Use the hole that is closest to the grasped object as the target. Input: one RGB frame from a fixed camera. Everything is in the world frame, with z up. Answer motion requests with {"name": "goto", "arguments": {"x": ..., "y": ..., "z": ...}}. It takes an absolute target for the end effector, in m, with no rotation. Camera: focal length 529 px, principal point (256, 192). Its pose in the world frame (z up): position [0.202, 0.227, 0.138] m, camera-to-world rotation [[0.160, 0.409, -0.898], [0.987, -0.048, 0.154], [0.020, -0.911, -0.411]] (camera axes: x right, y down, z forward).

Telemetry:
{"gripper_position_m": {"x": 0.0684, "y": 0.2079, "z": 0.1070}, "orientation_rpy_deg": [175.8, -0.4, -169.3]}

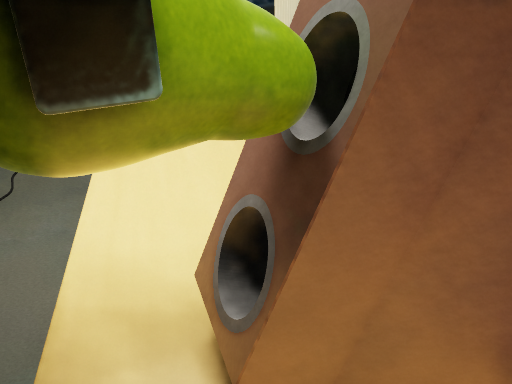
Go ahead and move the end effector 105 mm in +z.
{"name": "goto", "arguments": {"x": 0.0684, "y": 0.2079, "z": 0.2120}}
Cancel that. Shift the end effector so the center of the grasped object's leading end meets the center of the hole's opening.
{"name": "goto", "arguments": {"x": 0.0675, "y": 0.2115, "z": 0.1107}}
